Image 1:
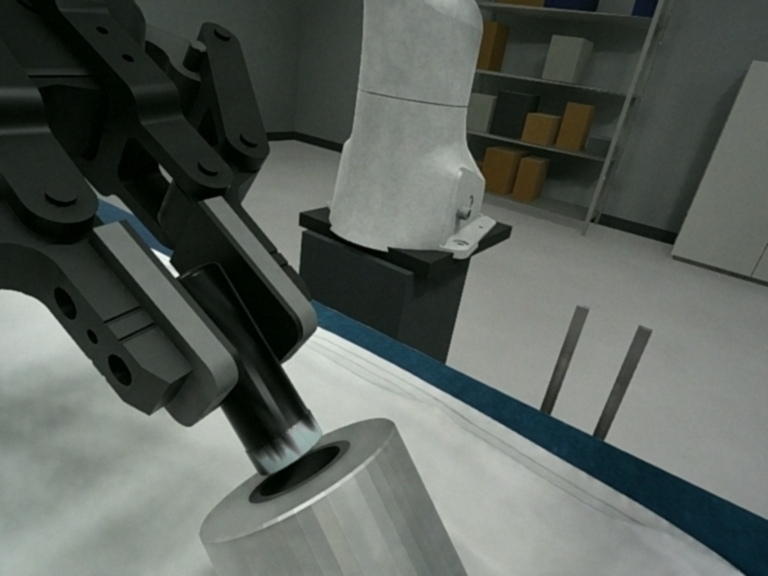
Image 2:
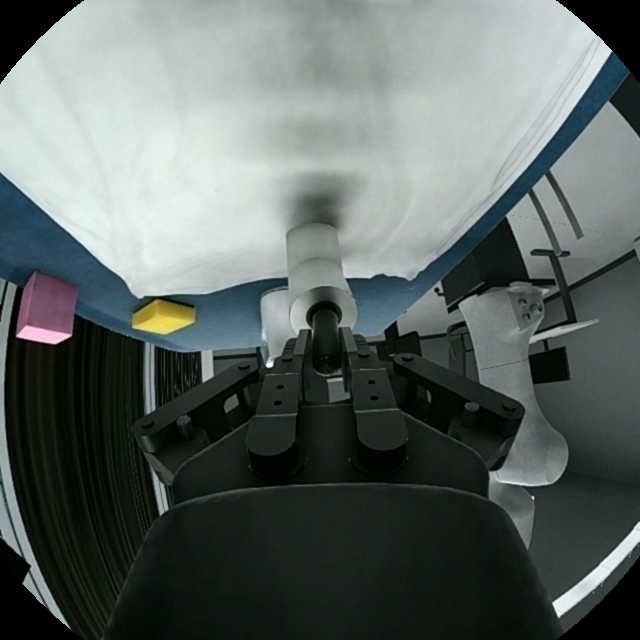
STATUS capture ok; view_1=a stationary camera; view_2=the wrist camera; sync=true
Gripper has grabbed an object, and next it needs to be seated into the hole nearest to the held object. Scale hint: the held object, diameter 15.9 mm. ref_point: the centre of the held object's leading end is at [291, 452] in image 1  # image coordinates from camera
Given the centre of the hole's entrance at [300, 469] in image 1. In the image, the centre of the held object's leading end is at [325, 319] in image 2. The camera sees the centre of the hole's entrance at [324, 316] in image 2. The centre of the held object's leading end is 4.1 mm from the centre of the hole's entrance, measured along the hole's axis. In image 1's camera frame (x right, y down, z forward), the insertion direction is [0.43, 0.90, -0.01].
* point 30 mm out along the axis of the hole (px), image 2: [330, 344]
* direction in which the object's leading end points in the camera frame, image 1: [0.49, 0.87, 0.06]
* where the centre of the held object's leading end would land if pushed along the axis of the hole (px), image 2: [324, 316]
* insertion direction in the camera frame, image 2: [-0.11, -0.54, 0.84]
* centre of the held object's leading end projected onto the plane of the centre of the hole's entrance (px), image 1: [299, 469]
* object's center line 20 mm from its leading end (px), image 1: [244, 374]
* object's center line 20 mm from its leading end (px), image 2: [325, 338]
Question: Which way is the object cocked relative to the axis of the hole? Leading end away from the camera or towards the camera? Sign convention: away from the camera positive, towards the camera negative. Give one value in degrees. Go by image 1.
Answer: 3
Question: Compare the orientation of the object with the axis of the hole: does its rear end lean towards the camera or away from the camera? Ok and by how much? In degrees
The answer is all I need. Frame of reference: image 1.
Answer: 3 deg towards
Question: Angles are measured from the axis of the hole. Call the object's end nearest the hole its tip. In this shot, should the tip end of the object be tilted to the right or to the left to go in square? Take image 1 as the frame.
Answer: It should be tilted to the left.
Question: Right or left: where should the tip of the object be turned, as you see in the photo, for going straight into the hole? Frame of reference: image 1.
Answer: left
